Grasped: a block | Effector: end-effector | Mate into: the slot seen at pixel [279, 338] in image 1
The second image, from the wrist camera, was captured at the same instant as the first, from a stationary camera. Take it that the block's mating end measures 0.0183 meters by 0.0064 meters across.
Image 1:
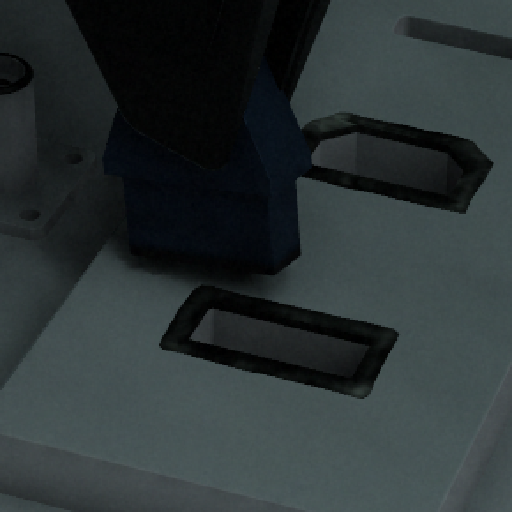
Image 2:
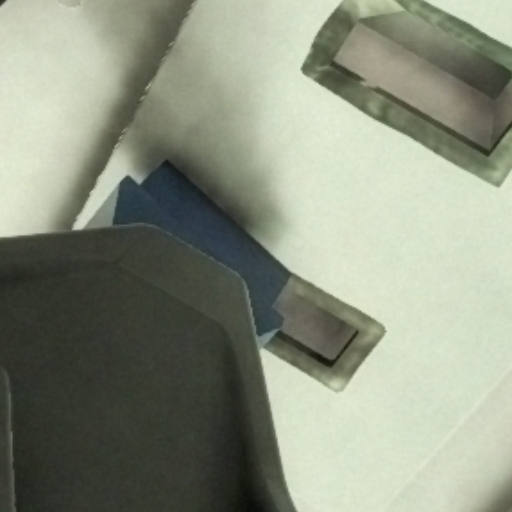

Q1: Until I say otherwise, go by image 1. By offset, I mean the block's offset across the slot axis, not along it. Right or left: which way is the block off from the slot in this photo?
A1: It's off to the left.
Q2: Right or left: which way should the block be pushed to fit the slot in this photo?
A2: It should be pushed to the right.
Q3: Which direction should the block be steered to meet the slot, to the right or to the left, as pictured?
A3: It should be steered to the right.
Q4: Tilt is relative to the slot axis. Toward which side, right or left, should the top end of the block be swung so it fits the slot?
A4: right
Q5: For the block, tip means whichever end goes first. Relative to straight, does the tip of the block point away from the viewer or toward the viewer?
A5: toward
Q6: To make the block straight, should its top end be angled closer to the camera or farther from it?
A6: It should be angled closer to the camera.
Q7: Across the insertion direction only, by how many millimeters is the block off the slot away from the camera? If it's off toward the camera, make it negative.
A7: +10.9 mm
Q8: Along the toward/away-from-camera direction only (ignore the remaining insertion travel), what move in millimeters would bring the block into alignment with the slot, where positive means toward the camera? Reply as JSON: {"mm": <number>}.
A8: {"mm": 10.9}
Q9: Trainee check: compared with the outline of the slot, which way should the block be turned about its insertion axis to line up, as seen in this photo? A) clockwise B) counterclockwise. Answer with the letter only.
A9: B
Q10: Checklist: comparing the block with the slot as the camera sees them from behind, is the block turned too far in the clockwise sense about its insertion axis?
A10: Yes
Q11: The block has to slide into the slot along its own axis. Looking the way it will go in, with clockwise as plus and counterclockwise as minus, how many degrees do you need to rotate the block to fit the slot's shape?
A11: -7°
